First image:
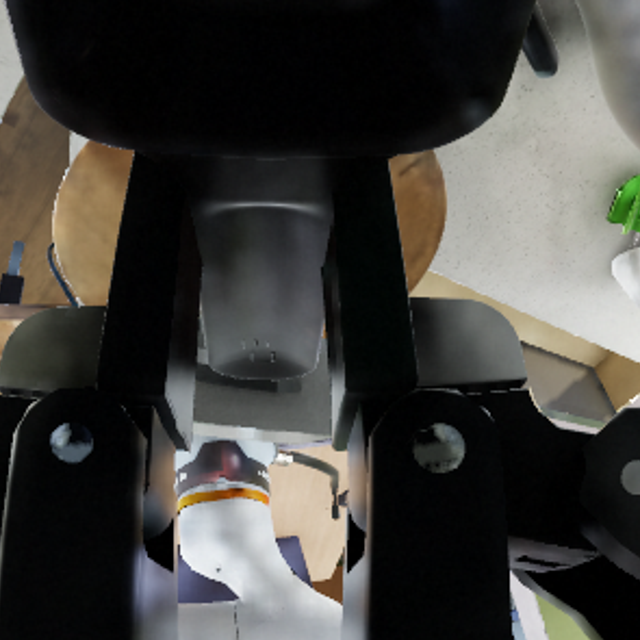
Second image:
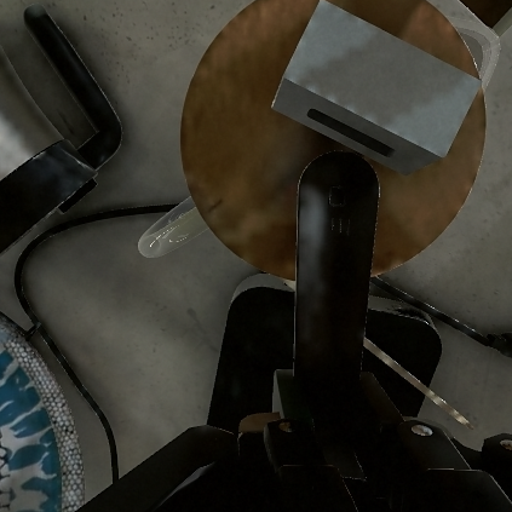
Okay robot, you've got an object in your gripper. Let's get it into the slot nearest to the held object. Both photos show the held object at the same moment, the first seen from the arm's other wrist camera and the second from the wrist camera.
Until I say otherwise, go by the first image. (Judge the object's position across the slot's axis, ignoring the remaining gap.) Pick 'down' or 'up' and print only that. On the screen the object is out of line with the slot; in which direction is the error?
down
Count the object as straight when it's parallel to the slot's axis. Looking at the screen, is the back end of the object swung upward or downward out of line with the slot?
upward
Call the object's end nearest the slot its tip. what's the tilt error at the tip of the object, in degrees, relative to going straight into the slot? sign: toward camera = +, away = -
-19.4°
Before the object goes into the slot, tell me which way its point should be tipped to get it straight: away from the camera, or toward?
Toward
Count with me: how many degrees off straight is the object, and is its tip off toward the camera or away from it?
19.4 degrees, away from the camera.
